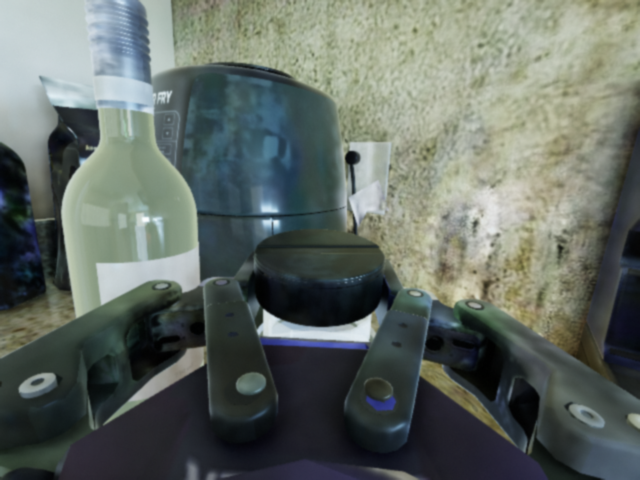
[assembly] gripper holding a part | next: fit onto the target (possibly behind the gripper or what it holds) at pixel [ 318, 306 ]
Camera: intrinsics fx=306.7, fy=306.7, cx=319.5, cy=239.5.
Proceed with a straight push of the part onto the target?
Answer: No. Tilt the part's back end 7° further from the camera, pivoting on its leading end. Then guide it straight on.

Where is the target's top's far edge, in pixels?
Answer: [319, 285]

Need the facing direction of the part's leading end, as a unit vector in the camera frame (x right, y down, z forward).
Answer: [-0.04, 0.93, 0.35]

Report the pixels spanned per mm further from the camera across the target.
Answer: 1.0

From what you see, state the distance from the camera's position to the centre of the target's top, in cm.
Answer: 14.2 cm

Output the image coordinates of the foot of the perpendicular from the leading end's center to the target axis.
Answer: [319, 289]

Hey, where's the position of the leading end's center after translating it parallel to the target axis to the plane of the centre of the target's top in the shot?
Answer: [317, 306]
